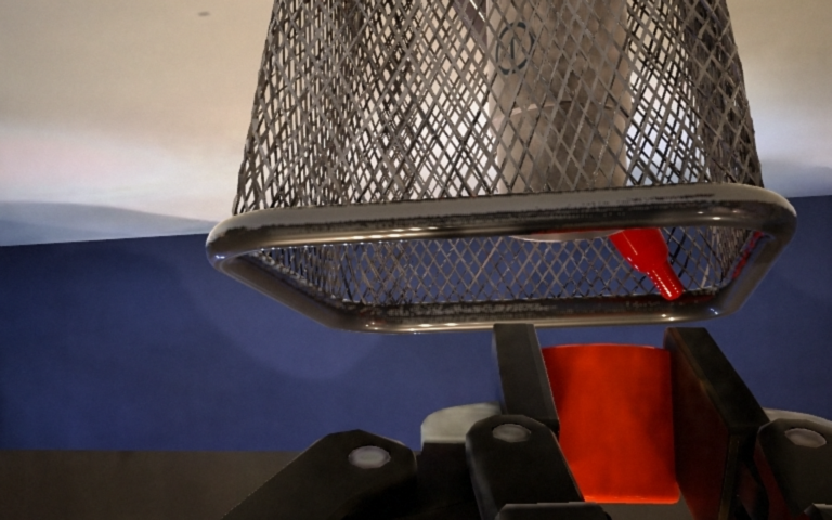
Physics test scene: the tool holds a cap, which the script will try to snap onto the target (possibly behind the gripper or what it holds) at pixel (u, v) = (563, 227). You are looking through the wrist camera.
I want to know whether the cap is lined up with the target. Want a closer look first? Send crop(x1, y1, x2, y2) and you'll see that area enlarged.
crop(310, 60, 740, 490)
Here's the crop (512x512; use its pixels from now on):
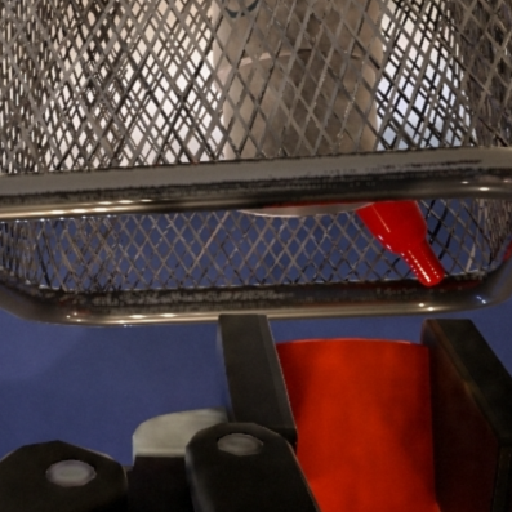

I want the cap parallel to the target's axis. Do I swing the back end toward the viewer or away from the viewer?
away

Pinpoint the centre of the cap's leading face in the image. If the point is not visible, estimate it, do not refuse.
[338, 352]

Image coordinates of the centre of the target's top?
[302, 200]

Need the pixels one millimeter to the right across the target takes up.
6.6

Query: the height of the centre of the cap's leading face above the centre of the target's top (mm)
23.5 mm

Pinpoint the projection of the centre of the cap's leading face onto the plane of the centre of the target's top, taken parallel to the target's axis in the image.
[331, 199]

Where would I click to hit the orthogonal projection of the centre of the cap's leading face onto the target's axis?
[308, 352]
